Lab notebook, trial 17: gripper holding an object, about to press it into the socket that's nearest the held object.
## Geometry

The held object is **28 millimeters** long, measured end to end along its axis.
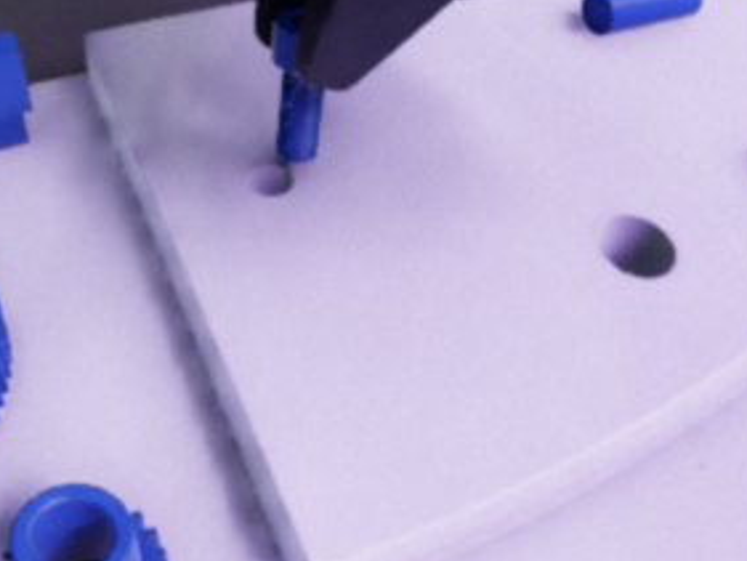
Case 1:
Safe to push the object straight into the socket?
Not yet. Tilt the object's back end 2° to the left and 3° nearer to the camera, pivoting on its leading end. Shift the object 5 mm to the left and 6 mm nearer to the camera. Then guide it straight in.
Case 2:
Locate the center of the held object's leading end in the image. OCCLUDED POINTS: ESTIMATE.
(296, 151)
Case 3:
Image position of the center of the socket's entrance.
(270, 180)
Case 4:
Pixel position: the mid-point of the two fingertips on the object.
(305, 69)
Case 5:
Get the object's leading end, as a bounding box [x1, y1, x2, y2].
[275, 140, 317, 164]
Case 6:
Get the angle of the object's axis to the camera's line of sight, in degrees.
55
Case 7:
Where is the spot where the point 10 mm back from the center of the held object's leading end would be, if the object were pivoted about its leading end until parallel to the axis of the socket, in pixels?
(298, 109)
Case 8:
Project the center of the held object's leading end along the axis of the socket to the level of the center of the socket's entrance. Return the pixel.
(296, 162)
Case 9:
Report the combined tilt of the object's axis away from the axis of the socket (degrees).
3
